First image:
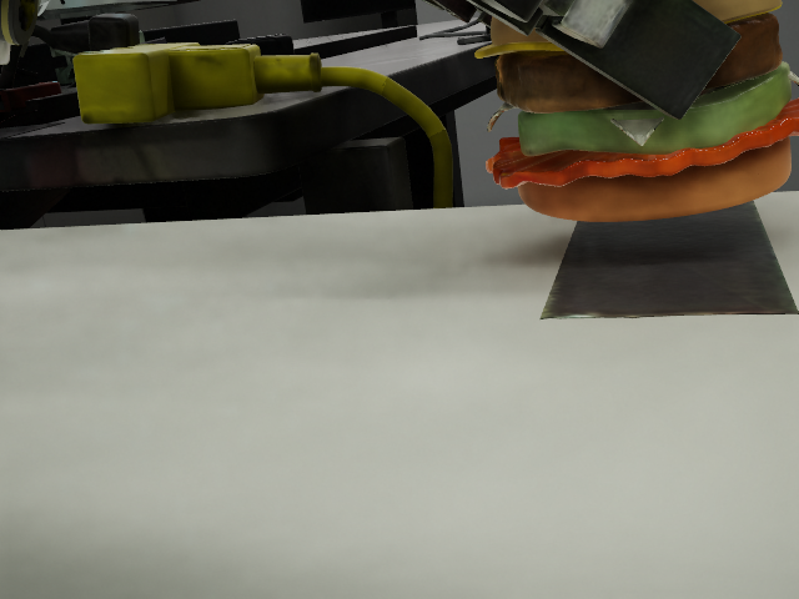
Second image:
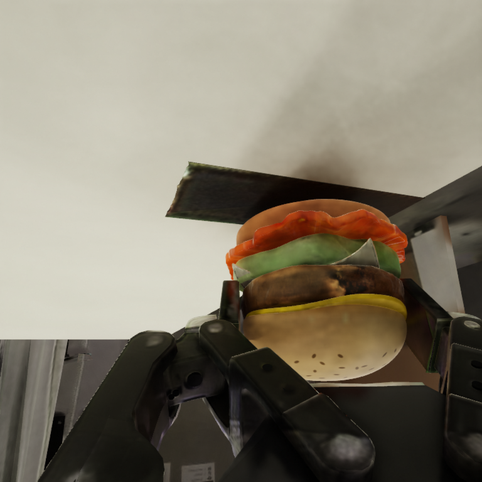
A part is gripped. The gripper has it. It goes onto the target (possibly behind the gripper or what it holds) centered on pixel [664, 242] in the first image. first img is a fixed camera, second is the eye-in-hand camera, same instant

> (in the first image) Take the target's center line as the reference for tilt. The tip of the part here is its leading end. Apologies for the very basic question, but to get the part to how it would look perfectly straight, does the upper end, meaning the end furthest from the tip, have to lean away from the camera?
Yes
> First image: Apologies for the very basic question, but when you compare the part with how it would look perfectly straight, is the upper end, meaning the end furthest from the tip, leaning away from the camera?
No
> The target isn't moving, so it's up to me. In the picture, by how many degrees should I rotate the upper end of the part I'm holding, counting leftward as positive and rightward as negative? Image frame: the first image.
-2°
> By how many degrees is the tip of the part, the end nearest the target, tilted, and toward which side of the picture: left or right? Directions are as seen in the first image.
2° to the right
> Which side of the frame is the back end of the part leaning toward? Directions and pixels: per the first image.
Left
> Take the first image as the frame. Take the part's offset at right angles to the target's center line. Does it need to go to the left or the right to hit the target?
right
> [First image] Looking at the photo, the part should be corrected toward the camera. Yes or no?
Yes
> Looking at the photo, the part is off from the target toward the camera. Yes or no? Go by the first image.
No
